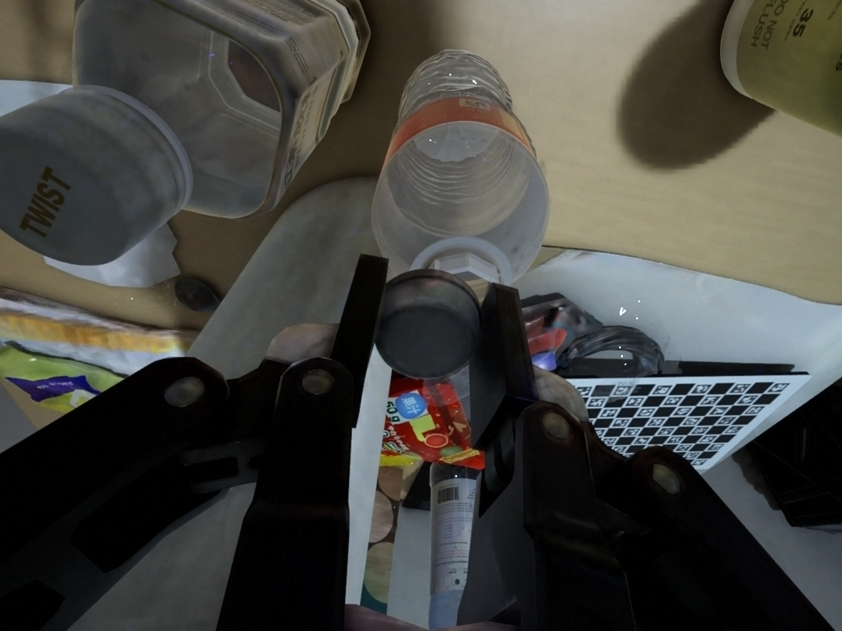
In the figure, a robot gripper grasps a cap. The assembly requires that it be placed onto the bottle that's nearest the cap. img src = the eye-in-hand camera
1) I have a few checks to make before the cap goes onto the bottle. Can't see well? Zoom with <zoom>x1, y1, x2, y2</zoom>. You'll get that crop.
<zoom>260, 200, 520, 460</zoom>
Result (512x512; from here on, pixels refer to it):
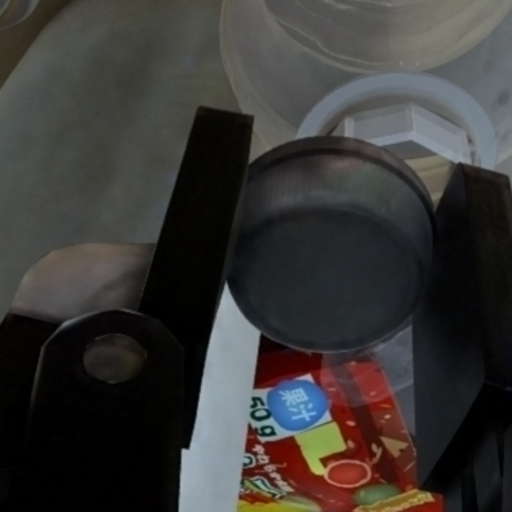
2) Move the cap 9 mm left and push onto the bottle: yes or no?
No. That move goes the wrong way. Tilt the cap's back end 5 degrees away from the camera, pivoting on its leading end. Shift the cap 9 mm right. Then guide it straight on.
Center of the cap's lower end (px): (328, 229)
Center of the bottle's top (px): (395, 201)
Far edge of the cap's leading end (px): (331, 309)
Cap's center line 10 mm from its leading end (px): (326, 276)
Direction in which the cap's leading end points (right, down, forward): [0.03, -0.60, 0.80]
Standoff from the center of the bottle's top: 6 mm
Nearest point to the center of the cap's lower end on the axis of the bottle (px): (396, 231)
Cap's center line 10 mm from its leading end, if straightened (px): (326, 281)
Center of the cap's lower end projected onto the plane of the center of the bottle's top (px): (330, 199)
